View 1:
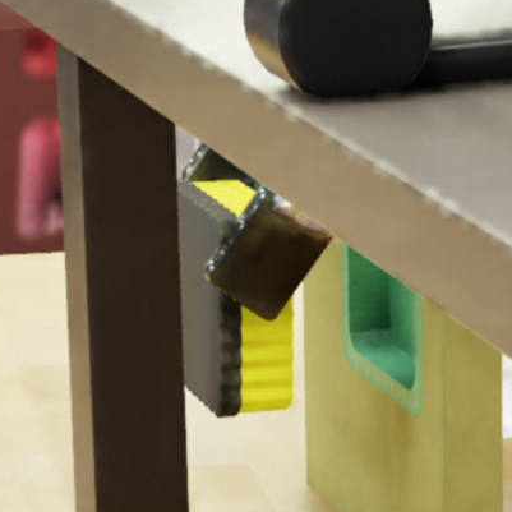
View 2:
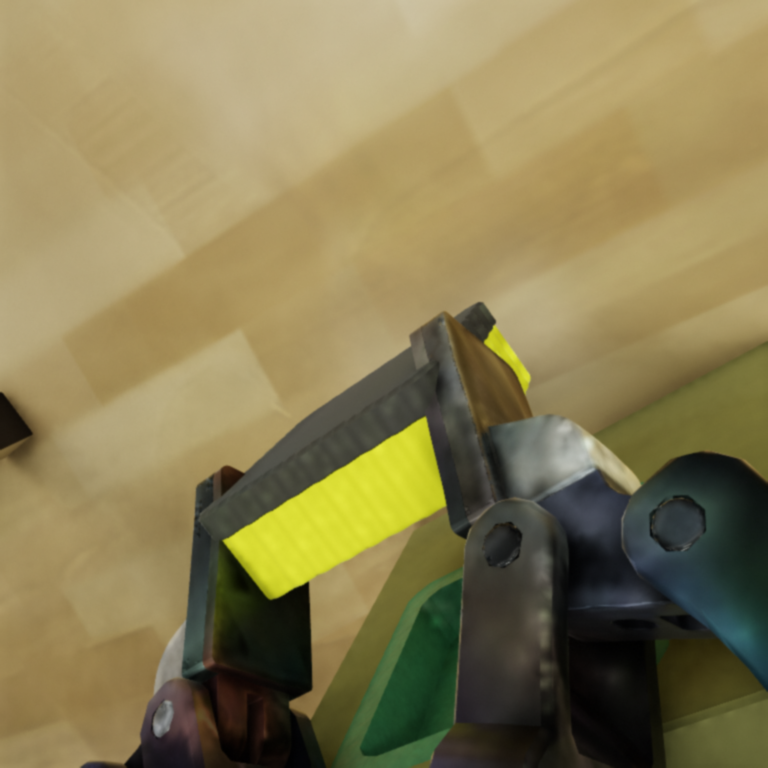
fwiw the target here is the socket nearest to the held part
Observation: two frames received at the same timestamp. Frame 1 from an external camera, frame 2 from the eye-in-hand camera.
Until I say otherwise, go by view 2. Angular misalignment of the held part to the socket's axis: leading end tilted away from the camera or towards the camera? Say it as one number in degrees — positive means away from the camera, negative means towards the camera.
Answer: 1
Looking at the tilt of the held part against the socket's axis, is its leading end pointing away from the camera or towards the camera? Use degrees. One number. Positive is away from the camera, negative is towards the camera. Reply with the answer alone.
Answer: 1
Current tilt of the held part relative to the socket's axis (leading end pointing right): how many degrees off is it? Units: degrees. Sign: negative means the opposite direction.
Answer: 1
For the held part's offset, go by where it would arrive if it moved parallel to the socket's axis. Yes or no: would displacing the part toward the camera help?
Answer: Yes
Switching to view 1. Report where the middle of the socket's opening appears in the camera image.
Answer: (379, 271)
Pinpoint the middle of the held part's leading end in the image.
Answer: (265, 292)
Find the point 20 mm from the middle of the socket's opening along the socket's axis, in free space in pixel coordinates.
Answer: (305, 278)
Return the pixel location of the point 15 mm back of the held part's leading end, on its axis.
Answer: (208, 296)
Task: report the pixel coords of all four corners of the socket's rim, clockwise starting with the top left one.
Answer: (346, 153), (412, 191), (415, 395), (349, 345)
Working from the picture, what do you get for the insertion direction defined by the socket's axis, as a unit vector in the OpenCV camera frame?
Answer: [0.96, -0.08, 0.27]
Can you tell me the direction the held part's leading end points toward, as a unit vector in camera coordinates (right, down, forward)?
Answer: [0.96, -0.05, 0.28]
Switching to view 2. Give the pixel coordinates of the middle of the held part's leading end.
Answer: (408, 482)
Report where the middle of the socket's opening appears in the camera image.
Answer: (502, 618)
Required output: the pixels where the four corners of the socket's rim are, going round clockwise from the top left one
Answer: (426, 595), (627, 497), (631, 658), (351, 765)
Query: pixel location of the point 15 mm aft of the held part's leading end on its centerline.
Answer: (361, 418)
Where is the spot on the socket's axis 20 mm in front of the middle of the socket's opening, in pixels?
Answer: (442, 534)
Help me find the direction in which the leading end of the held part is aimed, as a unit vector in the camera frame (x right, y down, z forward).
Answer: [0.58, 0.81, 0.09]
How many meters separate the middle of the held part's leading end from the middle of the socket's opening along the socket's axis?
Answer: 0.0311 m
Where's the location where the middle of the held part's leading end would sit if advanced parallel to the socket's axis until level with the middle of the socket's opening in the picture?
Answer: (501, 612)
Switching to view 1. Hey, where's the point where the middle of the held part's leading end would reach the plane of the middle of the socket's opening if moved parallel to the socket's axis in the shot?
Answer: (381, 282)
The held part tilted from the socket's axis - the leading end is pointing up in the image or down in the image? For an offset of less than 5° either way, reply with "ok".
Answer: ok
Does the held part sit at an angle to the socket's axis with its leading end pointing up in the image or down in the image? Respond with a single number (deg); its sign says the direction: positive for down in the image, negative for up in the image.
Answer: 1
